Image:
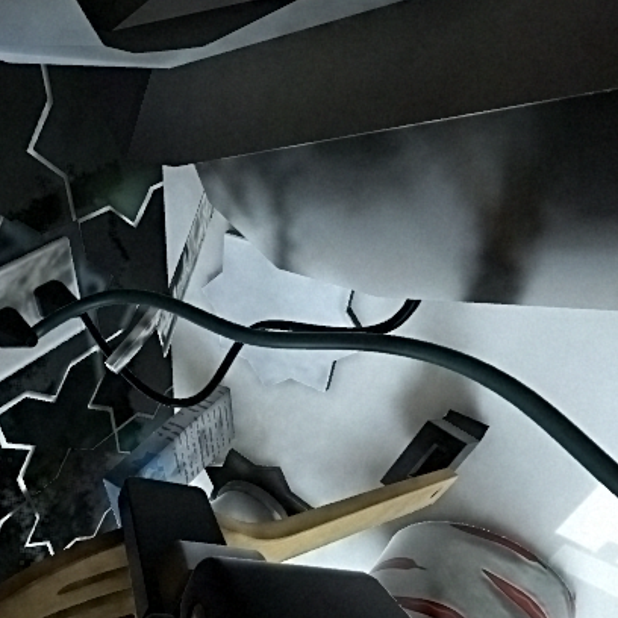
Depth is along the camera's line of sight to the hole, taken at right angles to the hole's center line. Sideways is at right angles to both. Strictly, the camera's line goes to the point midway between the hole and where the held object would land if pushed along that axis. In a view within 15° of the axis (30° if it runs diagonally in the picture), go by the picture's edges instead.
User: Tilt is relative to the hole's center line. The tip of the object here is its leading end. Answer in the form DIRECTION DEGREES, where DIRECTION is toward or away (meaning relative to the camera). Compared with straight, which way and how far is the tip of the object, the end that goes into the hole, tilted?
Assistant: toward 3
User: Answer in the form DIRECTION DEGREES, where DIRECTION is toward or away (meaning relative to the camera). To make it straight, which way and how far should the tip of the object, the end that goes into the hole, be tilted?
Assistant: away 3
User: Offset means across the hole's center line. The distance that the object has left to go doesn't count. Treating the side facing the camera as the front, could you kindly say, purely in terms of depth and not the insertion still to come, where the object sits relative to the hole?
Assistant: In front of it
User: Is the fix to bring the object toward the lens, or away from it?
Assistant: Away from the lens, 3.7 mm.
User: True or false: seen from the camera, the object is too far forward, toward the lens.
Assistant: True
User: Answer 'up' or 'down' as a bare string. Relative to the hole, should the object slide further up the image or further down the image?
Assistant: up
